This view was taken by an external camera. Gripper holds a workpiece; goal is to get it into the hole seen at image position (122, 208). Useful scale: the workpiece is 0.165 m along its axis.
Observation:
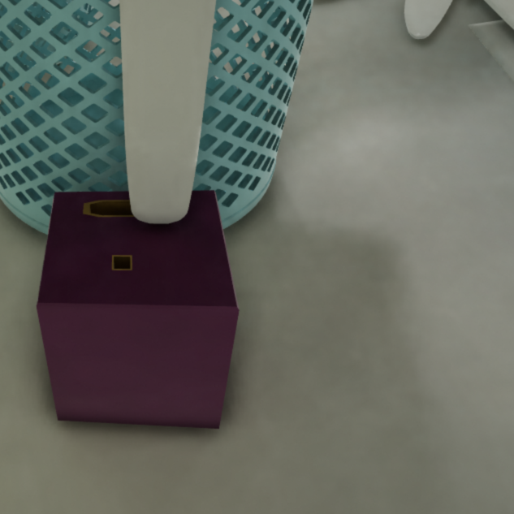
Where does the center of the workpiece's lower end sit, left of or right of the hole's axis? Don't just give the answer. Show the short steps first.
Bottom at (158, 220), hole at (122, 208)
Gap along the axis ≈ 0.6 mm
Pushed straight in, it lands at (158, 222)
Its miss has a component of 36.5 px right
Scale that way ≈ 5.83 px/mm
Offset = 36.5 / 5.83 = 6.3 mm
Answer: right
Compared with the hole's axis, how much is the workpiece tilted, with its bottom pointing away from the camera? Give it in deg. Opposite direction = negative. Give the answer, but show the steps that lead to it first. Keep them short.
Bottom at (158, 220)
30 mm back along its center line: (162, 57)
If it were straight, that would be at (162, 58)
The difference has a component of 1.4 px farther from the camera
At about 3.34 px/mm, that's 1.4 / 3.34 = 0.4 mm
Its top leans asin(0.4 / 30) = 1° that way, so its bottom points closer to the camera
Answer: -1
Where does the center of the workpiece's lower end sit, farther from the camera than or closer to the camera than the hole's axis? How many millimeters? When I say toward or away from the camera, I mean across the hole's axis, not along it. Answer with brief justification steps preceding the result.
Bottom at (158, 220), hole at (122, 208)
Gap along the axis ≈ 0.6 mm
Pushed straight in, it lands at (158, 222)
Its miss has a component of 14.3 px closer to the camera
Scale that way ≈ 3.9 px/mm
Offset = 14.3 / 3.9 = 3.7 mm
Answer: closer, 3.7 mm
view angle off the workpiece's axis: 48 degrees
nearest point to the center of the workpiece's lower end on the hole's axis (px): (122, 205)
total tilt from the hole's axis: 1 degree
